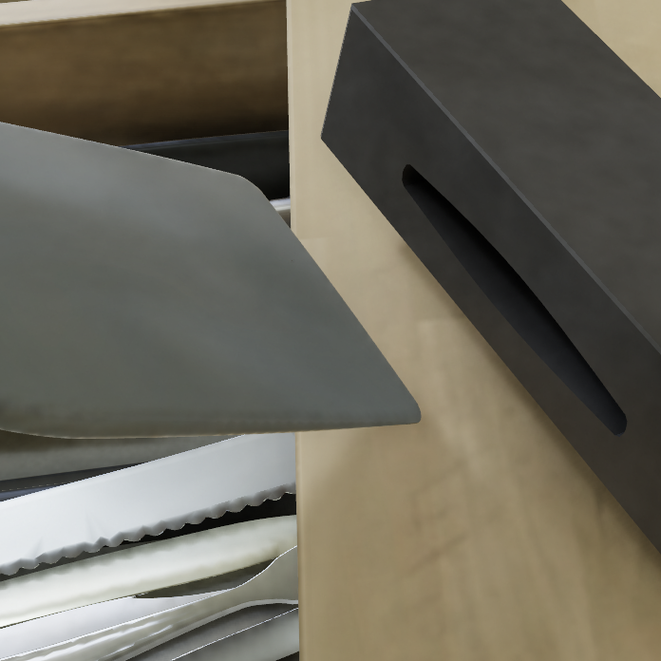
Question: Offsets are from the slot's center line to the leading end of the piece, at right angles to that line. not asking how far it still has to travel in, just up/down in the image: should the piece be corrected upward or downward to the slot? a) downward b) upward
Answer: a
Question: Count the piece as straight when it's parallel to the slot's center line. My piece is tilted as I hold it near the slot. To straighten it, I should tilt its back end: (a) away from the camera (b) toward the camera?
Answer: a
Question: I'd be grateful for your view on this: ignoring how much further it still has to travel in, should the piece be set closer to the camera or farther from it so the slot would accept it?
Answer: closer
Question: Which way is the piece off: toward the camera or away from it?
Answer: Away from the camera, 4.5 mm.
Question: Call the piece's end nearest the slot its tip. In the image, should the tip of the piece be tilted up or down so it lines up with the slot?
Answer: up
